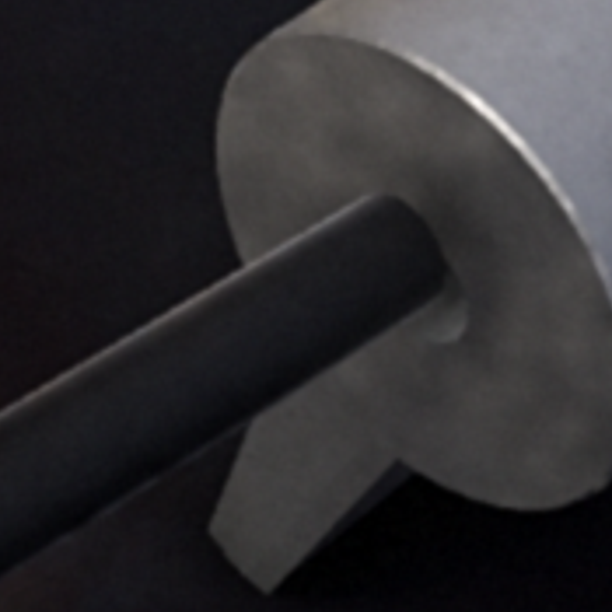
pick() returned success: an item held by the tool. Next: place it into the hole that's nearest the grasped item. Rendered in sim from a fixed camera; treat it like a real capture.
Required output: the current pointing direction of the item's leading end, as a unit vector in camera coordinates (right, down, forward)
[0.69, -0.47, 0.55]
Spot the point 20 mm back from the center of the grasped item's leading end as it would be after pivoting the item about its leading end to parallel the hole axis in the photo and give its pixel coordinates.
(257, 359)
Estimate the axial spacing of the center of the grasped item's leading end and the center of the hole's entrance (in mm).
5.7
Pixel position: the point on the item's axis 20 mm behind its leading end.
(252, 340)
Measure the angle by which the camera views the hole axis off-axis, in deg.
57
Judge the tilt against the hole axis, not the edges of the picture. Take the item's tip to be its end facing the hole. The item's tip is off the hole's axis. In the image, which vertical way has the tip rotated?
Down
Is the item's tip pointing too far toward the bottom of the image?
Yes
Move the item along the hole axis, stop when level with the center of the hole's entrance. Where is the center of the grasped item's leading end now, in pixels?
(437, 221)
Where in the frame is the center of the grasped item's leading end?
(399, 250)
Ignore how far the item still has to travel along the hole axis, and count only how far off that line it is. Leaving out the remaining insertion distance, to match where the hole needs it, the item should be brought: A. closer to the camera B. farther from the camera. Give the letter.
B
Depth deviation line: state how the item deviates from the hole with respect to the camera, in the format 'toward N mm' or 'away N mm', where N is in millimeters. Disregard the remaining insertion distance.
toward 10.0 mm
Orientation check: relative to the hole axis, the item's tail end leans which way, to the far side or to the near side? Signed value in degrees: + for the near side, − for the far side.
4
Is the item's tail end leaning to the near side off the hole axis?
Yes
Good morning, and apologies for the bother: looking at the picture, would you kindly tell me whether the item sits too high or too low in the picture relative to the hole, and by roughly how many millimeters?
Too high, by 3.2 mm
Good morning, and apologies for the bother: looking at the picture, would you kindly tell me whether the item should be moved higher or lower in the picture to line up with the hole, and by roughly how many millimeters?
Lower, by 3.2 mm
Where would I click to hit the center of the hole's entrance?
(413, 281)
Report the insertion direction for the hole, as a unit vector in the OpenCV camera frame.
[0.67, -0.56, 0.49]
